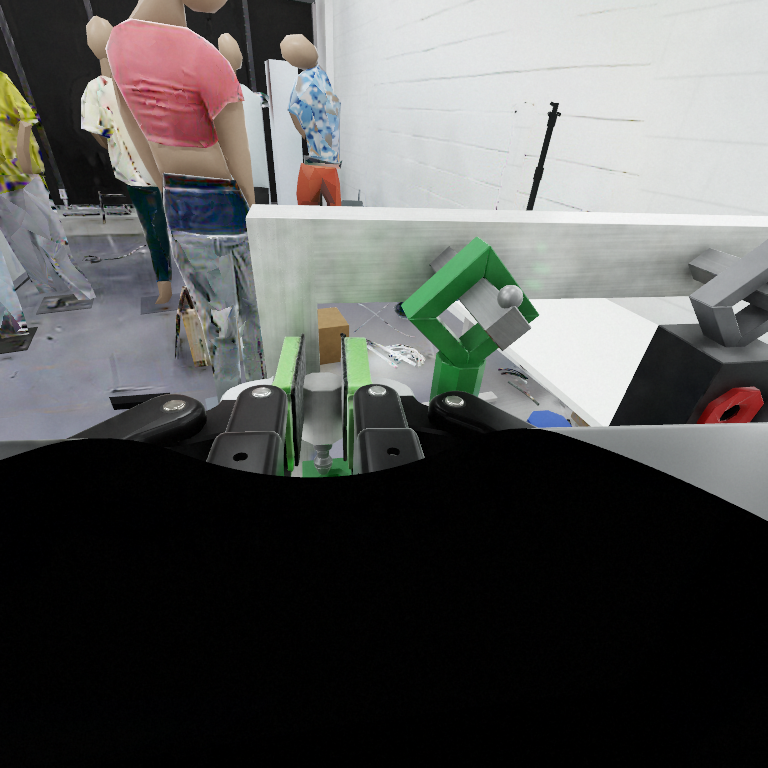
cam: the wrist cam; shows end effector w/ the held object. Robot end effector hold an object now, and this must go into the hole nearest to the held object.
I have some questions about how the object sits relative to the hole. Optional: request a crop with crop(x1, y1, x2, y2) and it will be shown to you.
crop(260, 410, 370, 520)
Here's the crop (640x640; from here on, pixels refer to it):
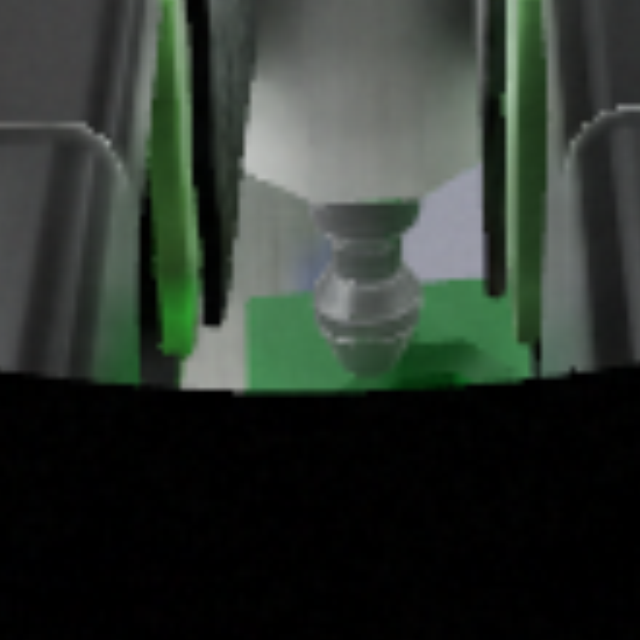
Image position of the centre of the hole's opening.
(433, 410)
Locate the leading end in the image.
(368, 362)
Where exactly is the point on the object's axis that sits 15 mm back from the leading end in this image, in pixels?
(365, 165)
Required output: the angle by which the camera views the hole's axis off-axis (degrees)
42
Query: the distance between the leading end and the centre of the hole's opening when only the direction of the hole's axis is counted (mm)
2.8
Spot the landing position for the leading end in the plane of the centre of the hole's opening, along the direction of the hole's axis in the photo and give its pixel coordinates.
(370, 392)
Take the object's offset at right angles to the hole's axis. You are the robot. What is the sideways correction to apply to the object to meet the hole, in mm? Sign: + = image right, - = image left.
+4.1 mm
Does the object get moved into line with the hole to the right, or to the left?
right
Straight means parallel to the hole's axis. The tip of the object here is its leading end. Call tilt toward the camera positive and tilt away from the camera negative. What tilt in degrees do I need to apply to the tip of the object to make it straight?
-11°
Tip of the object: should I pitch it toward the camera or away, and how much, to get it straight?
Away, 11°
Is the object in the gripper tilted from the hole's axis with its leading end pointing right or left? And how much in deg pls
1° left
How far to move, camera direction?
1.9 mm toward the camera.
